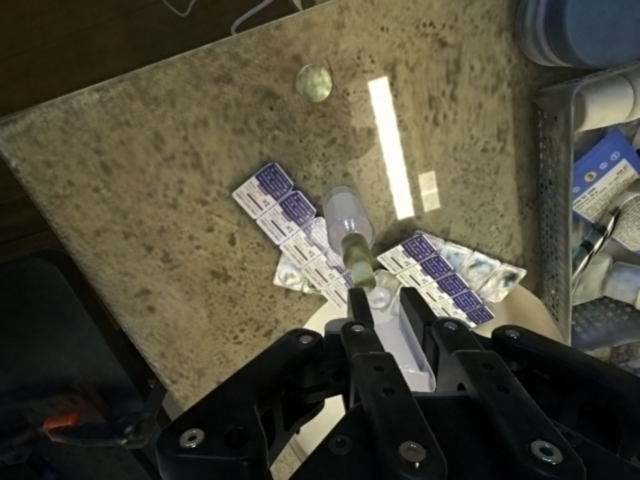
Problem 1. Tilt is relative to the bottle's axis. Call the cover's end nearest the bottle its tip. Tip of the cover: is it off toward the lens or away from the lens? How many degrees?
Away from the lens, 5°
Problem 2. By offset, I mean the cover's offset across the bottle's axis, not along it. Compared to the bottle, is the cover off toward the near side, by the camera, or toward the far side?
Toward the far side, 1.8 mm.
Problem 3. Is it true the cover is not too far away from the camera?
No
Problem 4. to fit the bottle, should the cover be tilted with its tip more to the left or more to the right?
right
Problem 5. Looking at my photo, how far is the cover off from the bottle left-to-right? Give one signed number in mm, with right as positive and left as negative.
+3.2 mm
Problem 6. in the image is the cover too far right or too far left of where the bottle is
too far right
